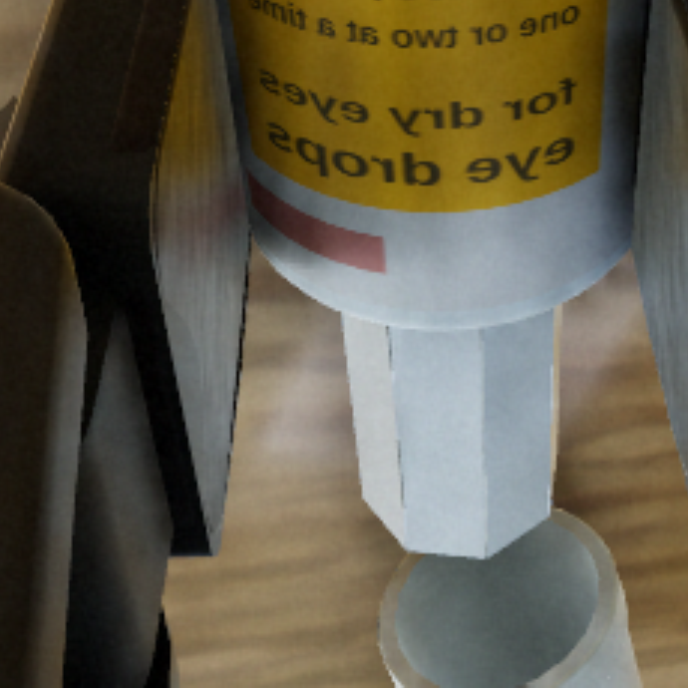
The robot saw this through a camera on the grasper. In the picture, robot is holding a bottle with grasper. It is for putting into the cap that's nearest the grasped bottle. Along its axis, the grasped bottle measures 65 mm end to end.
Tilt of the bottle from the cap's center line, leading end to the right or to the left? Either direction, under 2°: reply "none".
Left
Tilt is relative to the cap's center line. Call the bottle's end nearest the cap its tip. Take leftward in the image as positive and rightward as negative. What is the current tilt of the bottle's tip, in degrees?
11°
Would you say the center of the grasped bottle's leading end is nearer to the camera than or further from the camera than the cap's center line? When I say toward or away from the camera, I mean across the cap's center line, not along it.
Further
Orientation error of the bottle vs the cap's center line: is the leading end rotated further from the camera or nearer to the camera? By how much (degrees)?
Further, 9°
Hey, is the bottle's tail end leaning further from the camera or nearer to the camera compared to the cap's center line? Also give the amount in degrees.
Nearer, 9°
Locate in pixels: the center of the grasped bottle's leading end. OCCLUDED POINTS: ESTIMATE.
[461, 475]
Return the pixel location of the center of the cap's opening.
[496, 599]
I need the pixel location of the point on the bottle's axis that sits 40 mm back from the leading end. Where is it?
[444, 50]
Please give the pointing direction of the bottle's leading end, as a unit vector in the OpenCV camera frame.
[-0.01, 0.76, 0.65]
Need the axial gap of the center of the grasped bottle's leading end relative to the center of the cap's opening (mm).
11.3 mm
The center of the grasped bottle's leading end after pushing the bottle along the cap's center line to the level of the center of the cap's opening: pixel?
[496, 569]
